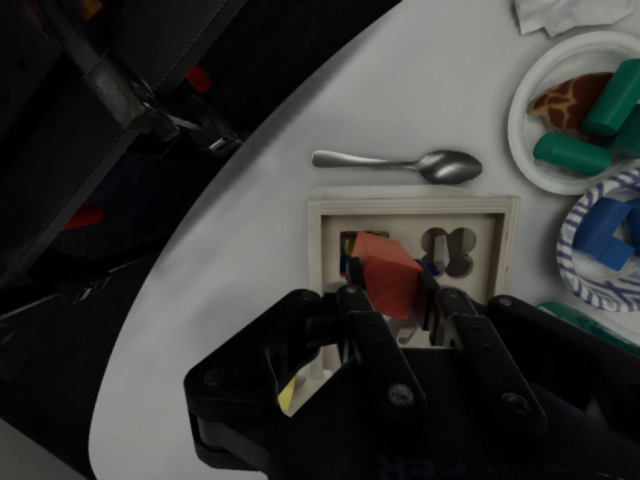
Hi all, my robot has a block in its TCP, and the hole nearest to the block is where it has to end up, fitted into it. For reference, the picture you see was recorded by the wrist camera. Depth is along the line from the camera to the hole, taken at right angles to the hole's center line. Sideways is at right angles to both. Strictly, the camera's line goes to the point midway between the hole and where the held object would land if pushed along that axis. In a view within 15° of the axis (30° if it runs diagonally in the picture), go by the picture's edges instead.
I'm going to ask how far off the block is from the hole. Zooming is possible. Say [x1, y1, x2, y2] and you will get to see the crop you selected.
[320, 190, 450, 320]
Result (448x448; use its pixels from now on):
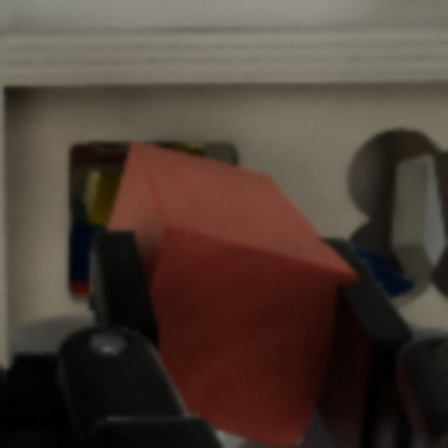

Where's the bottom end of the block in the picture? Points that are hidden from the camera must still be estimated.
(181, 224)

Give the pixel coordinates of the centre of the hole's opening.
(150, 223)

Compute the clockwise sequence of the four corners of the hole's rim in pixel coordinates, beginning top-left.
(68, 143), (237, 142), (230, 302), (67, 302)

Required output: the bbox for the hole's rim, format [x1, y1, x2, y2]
[67, 142, 237, 302]

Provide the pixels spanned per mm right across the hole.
4.8

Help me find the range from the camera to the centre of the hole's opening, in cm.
21.9 cm

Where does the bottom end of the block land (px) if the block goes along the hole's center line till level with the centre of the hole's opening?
(175, 212)

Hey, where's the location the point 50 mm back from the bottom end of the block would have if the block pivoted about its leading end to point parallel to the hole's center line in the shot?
(227, 314)

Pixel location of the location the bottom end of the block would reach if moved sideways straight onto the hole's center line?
(155, 236)

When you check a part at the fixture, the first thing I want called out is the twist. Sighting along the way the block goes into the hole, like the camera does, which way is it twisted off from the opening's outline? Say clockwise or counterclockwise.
clockwise

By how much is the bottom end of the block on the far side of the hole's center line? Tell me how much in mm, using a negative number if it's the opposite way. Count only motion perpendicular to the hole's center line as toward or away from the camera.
0

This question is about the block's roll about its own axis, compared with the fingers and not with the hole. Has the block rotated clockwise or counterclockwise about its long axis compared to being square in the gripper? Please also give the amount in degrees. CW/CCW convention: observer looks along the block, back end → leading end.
Clockwise, 13 degrees

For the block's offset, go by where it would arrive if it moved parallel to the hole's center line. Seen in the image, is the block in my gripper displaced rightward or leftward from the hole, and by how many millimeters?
Rightward, 6 mm

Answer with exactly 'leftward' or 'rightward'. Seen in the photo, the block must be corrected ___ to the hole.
leftward

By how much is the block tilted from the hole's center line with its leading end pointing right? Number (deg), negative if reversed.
1

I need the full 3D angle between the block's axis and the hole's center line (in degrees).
1 degree
